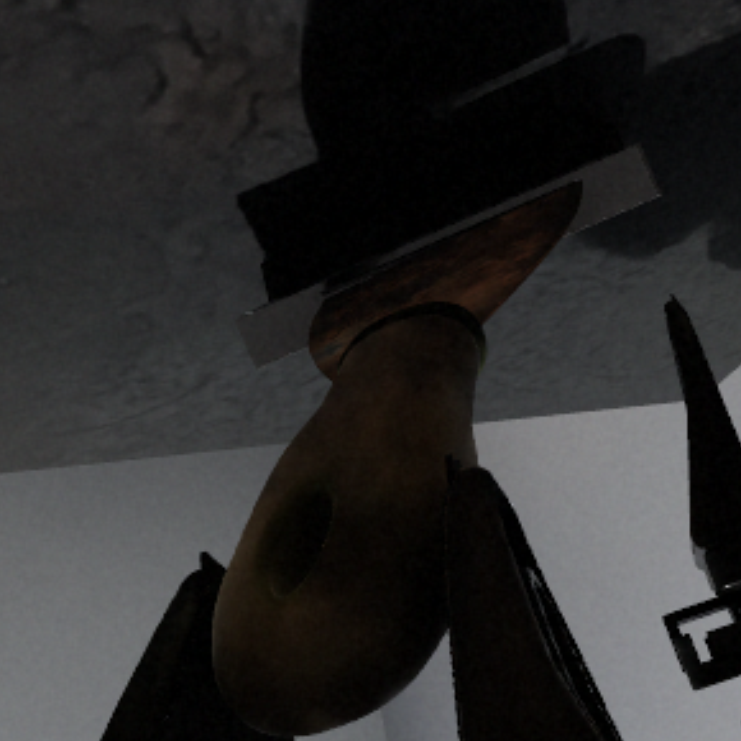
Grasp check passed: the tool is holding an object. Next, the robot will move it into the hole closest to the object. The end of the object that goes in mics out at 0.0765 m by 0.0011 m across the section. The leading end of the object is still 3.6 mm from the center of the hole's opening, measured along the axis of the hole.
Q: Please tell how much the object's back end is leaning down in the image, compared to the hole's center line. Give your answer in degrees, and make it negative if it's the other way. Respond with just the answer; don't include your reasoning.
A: 9
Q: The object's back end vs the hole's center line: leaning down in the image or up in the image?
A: down
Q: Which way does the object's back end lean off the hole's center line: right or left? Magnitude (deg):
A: 0 degrees
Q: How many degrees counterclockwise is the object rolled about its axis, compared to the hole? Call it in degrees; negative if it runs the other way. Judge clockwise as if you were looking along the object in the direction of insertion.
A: 2
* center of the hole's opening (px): x=449, y=238
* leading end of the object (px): x=450, y=241
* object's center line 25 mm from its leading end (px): x=444, y=263
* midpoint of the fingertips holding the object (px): x=349, y=546
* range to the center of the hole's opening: 29.0 cm
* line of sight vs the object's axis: 13 degrees
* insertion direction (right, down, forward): [0.07, -0.10, 0.99]
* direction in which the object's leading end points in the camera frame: [0.07, -0.26, 0.96]
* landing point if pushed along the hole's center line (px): x=451, y=240
